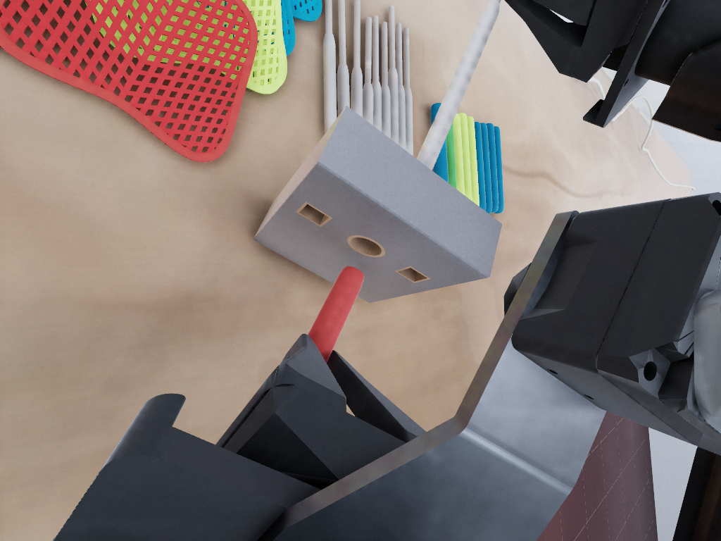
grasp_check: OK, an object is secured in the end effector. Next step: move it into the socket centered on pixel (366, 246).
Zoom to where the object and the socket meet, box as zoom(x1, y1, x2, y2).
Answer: zoom(290, 220, 450, 380)
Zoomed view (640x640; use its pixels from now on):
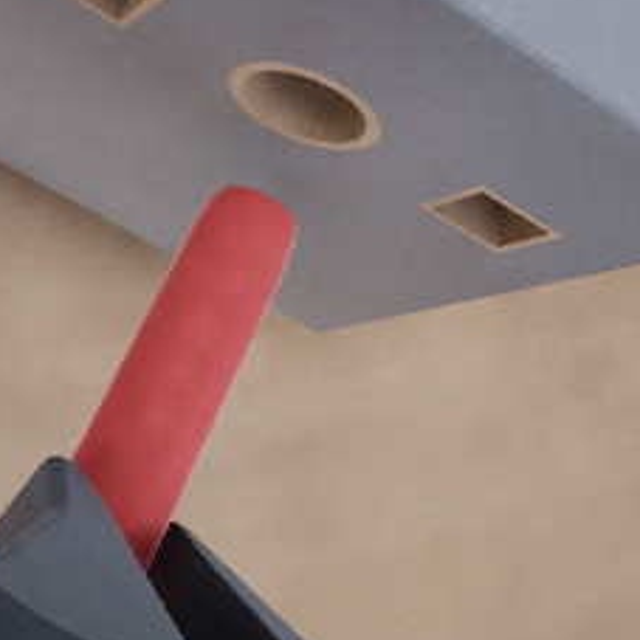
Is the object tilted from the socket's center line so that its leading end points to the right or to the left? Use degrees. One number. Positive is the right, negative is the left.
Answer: 3.9
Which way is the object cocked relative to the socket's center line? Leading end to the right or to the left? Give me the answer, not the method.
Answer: right
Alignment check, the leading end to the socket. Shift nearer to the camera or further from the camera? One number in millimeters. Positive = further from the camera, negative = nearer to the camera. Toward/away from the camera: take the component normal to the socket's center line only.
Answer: -11
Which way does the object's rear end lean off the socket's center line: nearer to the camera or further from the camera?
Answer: nearer
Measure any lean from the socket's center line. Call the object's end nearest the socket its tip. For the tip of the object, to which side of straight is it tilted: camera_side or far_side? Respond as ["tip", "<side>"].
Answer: ["tip", "far_side"]
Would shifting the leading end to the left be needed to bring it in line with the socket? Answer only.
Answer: no
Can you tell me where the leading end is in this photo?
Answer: (257, 209)
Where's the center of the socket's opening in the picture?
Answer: (304, 107)
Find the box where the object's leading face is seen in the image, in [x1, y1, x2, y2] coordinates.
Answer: [215, 181, 300, 235]
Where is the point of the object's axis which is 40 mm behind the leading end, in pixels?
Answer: (120, 490)
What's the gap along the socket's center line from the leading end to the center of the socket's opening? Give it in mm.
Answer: 10 mm
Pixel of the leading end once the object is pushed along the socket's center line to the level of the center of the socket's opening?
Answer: (284, 140)
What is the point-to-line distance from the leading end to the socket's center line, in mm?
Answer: 11 mm
